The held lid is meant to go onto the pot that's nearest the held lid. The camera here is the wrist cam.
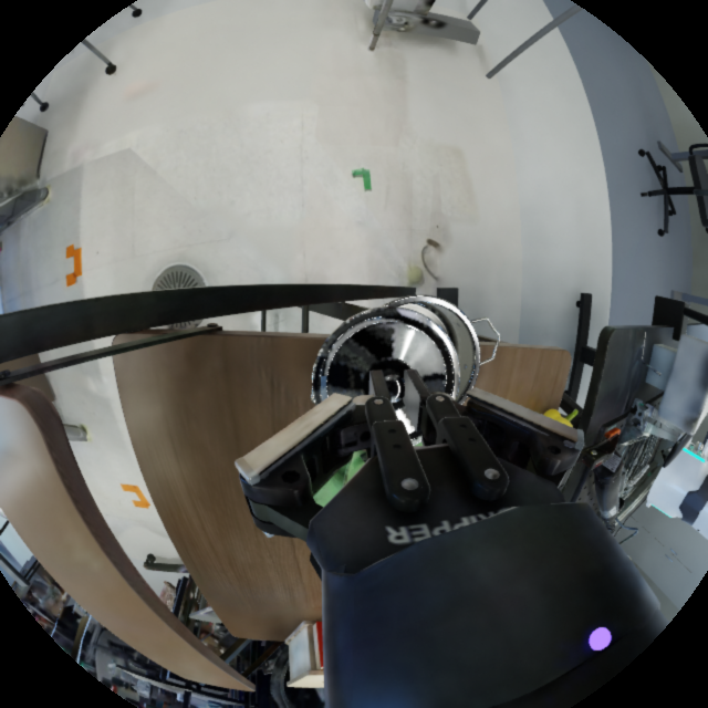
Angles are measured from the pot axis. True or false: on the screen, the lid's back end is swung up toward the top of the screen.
True

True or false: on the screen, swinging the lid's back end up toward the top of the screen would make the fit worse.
True

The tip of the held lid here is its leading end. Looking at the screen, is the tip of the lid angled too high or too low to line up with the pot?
Too low

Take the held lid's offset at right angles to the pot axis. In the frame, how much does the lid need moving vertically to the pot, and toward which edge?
7 mm, toward the top edge

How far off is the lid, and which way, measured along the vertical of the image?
7 mm toward the bottom

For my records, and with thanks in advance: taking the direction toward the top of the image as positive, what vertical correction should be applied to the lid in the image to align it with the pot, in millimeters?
+7 mm

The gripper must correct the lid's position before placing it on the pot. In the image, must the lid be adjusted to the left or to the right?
To the right

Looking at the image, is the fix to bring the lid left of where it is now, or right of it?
The fix is to bring it right.

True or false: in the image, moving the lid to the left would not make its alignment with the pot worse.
False

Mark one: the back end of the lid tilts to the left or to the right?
left
